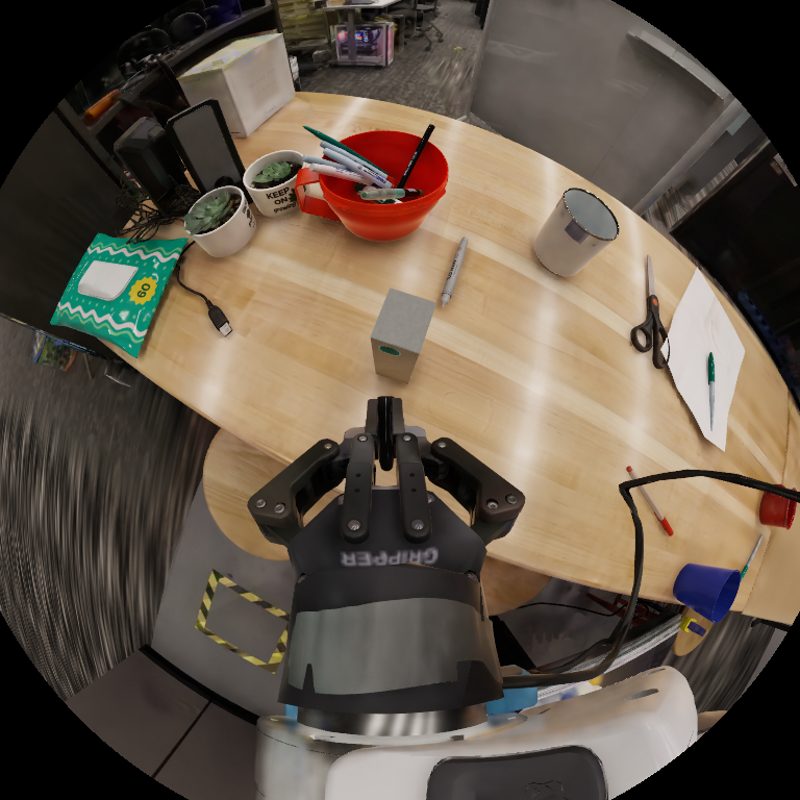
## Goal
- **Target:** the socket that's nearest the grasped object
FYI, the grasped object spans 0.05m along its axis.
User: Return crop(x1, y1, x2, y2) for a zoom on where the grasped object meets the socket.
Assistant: crop(300, 320, 460, 480)
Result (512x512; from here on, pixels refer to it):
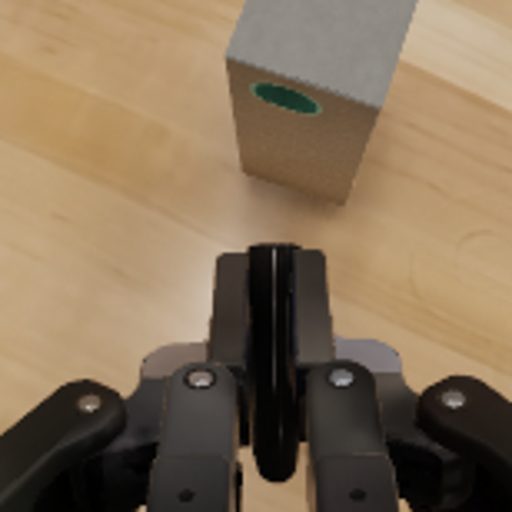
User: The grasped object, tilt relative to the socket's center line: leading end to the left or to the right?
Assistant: left
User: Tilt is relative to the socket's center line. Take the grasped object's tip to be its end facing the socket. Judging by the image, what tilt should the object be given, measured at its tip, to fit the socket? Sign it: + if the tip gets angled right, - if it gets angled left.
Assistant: 19.8°
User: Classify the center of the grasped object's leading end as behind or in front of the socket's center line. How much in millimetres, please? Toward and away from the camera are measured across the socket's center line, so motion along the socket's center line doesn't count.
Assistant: Unclear from this view: probably between 5.0 mm in front and 6.0 mm behind. A closer look or another angle would help.
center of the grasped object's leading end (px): (273, 246)
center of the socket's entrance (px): (284, 98)
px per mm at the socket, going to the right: 4.6
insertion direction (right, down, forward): [0.32, -0.94, 0.15]
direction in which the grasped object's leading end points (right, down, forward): [-0.02, -0.99, 0.10]
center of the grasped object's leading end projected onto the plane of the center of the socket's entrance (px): (320, 111)
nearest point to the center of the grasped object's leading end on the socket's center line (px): (236, 232)
